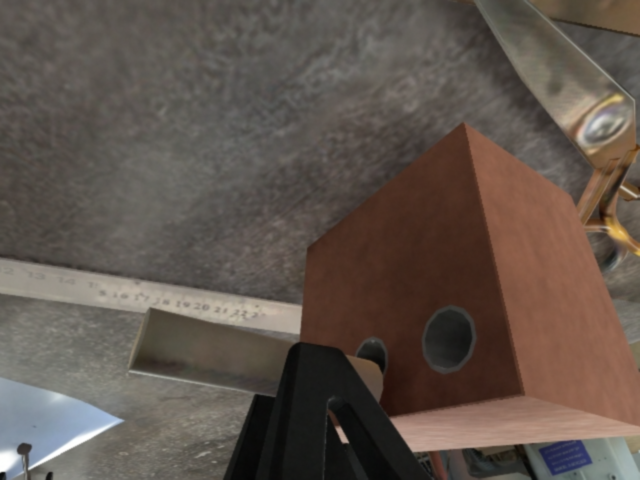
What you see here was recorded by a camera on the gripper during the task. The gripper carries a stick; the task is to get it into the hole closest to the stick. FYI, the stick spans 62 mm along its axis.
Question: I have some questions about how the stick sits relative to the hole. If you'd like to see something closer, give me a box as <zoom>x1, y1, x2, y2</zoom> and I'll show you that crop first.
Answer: <zoom>180, 250, 410, 480</zoom>
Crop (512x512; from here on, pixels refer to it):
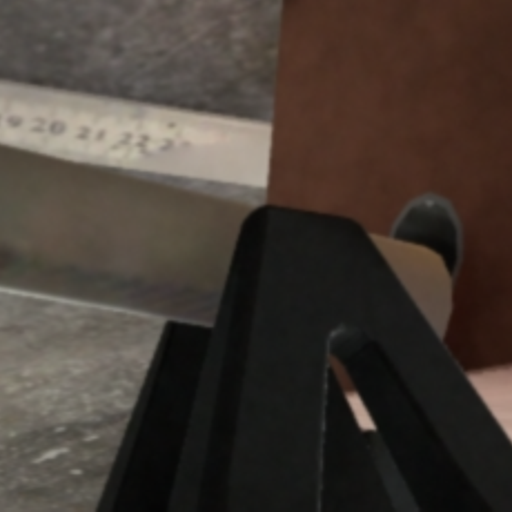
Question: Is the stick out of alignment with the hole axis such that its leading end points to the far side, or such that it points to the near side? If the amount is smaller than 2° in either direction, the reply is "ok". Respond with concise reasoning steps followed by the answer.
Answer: Leading end at (417, 303)
50 mm back along its center line: (30, 224)
If it were straight, that would be at (34, 216)
The difference has a component of 1.5 px to the far side
At about 2.4 px/mm, that's 1.5 / 2.4 = 0.6 mm
Its tail end leans asin(0.6 / 50) = 1° that way, so its leading end points to the near side
Final answer: ok
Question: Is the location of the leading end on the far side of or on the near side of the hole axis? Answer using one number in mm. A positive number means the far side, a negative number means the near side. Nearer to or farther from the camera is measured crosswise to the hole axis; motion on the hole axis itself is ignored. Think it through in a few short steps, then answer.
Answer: Leading end at (417, 303), hole at (421, 255)
Gap along the axis ≈ 2.8 mm
Pushed straight in, it lands at (434, 306)
Its miss has a component of 22.0 px to the near side
Scale that way ≈ 4.8 px/mm
Offset = 22.0 / 4.8 = 4.6 mm
Final answer: -4.6
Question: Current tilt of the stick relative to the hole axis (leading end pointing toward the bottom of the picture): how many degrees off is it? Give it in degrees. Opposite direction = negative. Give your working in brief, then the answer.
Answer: Leading end at (417, 303)
50 mm back along its center line: (30, 224)
If it were straight, that would be at (34, 216)
The difference has a component of 8.5 px toward the bottom of the picture
At about 10.33 px/mm, that's 8.5 / 10.33 = 0.8 mm
Its tail end leans asin(0.8 / 50) = 1° that way, so its leading end points toward the top of the picture
Final answer: -1
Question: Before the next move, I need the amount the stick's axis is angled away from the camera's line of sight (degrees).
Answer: 53°
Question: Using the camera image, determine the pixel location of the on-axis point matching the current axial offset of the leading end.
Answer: (405, 251)
